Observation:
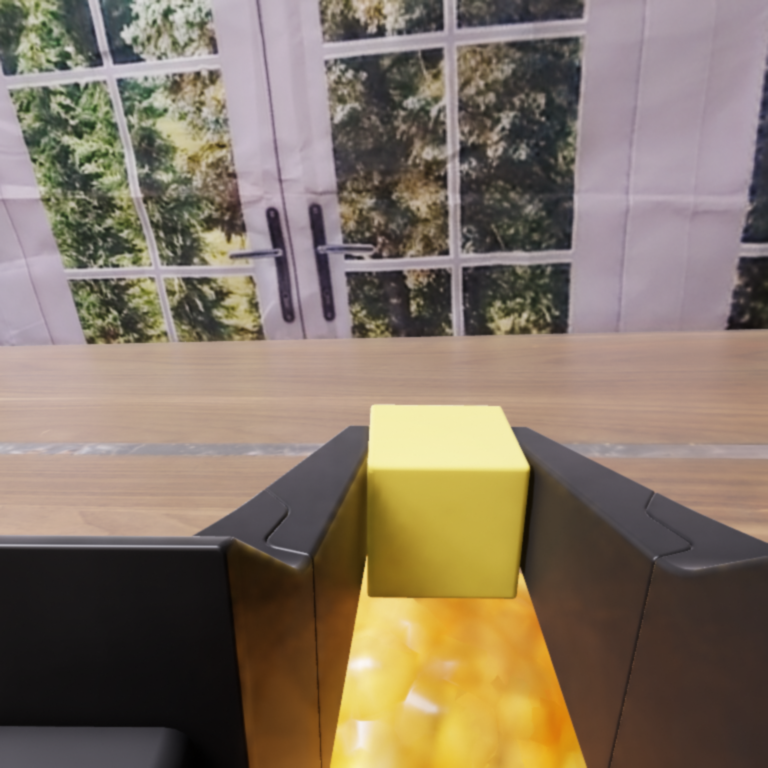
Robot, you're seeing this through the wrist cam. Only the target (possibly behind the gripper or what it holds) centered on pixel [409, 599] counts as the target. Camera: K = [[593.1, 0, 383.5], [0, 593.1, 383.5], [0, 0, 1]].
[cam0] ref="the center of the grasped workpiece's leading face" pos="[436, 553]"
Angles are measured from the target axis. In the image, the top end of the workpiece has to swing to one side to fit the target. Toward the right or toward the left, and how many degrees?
Toward the left, 5°
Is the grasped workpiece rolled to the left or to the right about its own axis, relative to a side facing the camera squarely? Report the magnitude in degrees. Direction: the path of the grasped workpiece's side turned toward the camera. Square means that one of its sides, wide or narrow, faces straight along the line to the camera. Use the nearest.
Right, 6°
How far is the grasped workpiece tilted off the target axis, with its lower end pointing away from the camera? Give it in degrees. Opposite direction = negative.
-1
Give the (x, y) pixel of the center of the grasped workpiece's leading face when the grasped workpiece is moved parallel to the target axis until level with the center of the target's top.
[439, 623]
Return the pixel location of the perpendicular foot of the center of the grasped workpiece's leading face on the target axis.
[404, 532]
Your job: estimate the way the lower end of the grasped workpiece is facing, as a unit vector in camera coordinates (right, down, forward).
[-0.01, 0.94, 0.35]
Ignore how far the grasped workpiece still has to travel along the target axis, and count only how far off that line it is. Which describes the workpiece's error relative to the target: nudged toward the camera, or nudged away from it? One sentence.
It's nudged toward the camera.
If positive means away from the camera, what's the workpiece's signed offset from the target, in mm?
-7.1 mm
